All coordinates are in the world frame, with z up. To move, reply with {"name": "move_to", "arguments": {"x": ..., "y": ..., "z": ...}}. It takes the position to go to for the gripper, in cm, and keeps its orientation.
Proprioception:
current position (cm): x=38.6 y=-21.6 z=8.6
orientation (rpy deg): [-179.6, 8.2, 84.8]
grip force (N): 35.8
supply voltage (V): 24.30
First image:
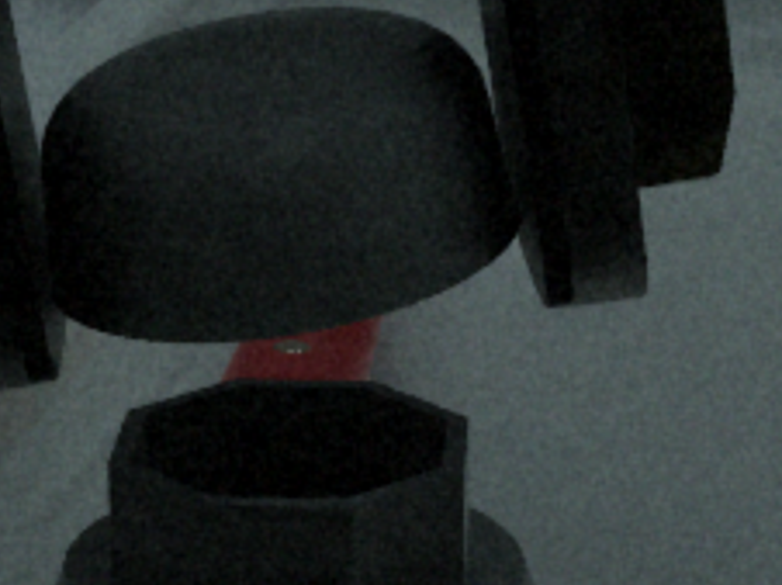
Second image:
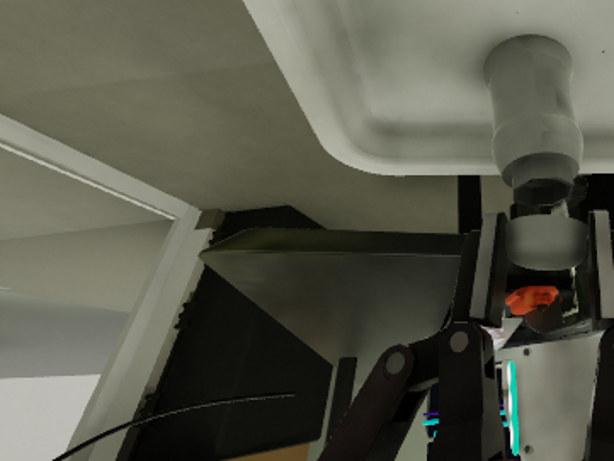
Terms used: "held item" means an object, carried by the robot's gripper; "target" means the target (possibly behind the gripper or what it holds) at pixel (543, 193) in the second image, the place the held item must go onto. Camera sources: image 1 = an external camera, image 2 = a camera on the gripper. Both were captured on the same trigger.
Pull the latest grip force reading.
35.8 N
